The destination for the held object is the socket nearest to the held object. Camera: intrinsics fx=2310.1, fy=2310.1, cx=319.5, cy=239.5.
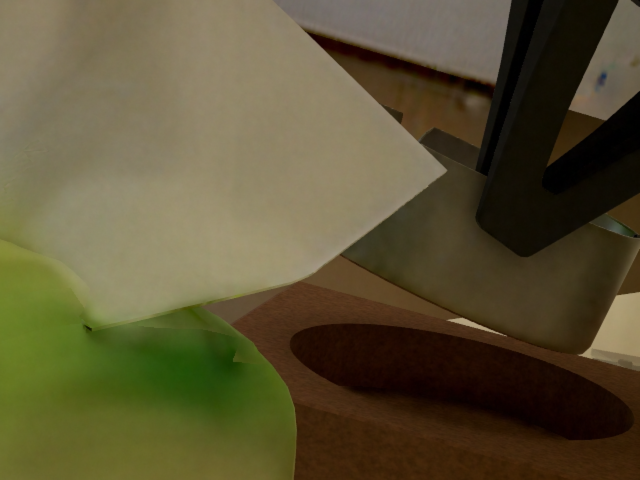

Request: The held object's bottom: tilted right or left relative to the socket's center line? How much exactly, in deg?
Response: left, 13°

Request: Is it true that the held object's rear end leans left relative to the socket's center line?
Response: no

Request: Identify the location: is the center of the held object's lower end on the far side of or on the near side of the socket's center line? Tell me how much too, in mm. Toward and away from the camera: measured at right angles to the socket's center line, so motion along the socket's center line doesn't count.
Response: far side, 1.4 mm

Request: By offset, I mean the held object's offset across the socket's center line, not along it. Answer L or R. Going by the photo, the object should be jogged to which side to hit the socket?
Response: R

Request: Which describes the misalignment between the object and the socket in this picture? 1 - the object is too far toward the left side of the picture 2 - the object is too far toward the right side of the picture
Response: 1

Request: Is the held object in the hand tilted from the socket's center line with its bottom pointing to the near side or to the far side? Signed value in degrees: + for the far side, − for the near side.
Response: -5

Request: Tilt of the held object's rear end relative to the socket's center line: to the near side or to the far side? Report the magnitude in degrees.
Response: far side, 5°

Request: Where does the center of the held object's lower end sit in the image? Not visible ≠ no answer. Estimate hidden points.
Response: [427, 278]

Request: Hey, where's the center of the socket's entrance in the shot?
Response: [461, 378]

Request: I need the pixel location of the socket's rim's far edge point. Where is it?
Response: [468, 339]

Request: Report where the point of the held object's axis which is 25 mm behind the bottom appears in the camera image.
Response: [474, 182]

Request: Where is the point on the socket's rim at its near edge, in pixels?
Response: [453, 424]

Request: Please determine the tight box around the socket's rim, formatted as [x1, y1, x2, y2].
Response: [289, 323, 633, 440]

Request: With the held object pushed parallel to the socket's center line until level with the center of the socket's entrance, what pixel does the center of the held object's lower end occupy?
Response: [408, 364]

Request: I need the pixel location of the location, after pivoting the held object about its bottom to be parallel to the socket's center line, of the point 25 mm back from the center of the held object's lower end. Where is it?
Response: [451, 175]
